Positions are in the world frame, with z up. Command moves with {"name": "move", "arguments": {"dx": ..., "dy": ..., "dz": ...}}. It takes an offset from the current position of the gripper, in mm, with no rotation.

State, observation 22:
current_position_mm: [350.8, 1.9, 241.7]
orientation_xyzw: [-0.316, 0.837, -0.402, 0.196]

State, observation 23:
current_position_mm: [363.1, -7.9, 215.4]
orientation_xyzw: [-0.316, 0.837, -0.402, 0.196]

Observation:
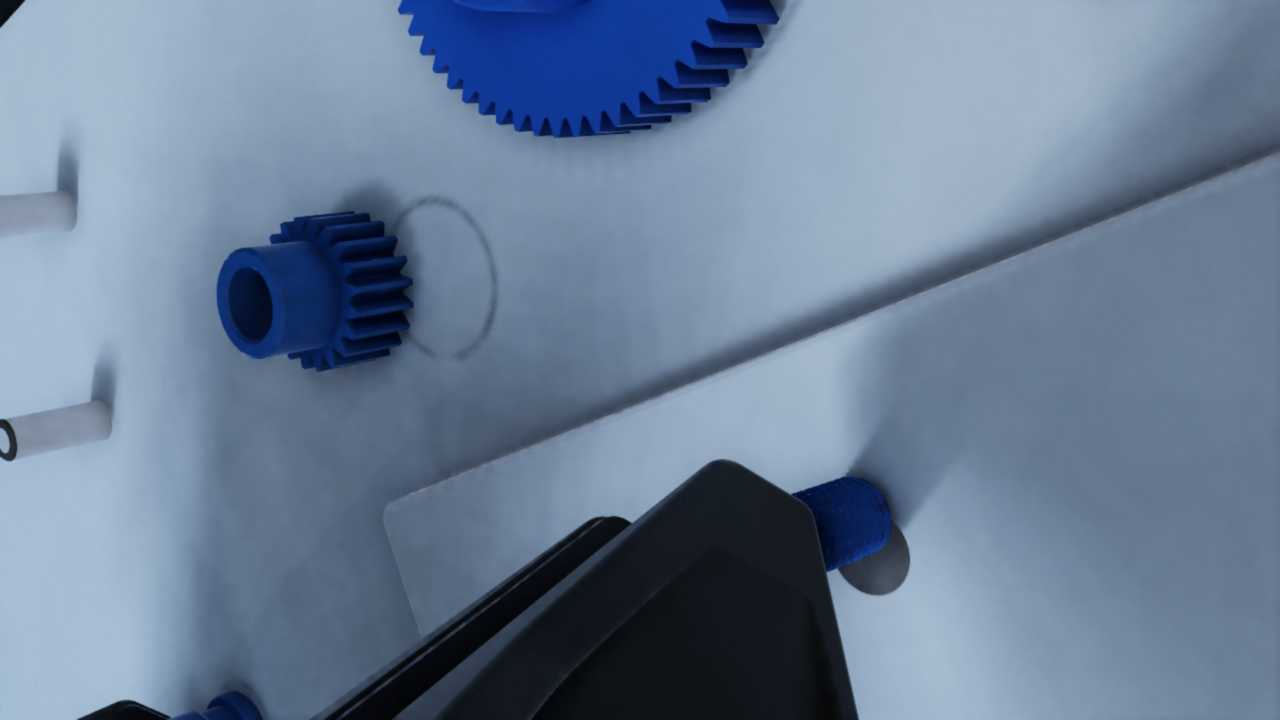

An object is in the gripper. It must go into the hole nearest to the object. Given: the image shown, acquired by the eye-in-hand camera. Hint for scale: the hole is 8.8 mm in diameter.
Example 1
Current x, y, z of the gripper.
[363.1, -7.9, 215.4]

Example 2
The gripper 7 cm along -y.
{"name": "move", "arguments": {"dx": 0.0, "dy": -70.0, "dz": 0.0}}

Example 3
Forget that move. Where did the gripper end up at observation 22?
[350.8, 1.9, 241.7]

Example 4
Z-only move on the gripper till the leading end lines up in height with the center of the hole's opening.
{"name": "move", "arguments": {"dx": 0.0, "dy": 0.0, "dz": -1.9}}
